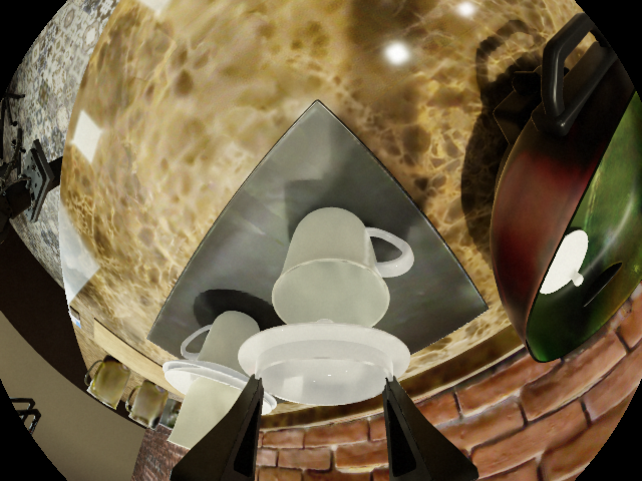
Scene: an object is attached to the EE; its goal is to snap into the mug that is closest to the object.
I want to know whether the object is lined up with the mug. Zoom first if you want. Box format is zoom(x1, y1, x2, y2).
zoom(240, 190, 450, 400)
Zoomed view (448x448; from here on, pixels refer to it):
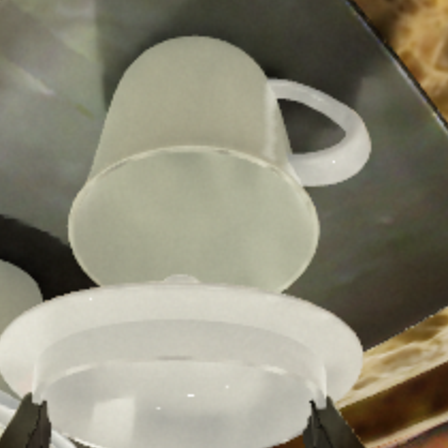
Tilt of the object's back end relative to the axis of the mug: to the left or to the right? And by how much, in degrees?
Right, 1 degree
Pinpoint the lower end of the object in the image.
[181, 281]
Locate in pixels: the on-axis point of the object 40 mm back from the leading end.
[179, 398]
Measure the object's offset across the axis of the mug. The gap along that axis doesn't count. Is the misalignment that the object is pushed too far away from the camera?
No
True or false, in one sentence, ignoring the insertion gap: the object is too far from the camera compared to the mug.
False, it is not too far from the camera.
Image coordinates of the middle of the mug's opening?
[193, 246]
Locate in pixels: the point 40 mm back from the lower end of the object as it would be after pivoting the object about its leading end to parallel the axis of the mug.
[176, 398]
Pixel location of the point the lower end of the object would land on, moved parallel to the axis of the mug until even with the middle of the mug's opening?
[182, 234]
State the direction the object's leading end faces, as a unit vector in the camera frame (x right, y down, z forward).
[0.02, -0.56, 0.83]
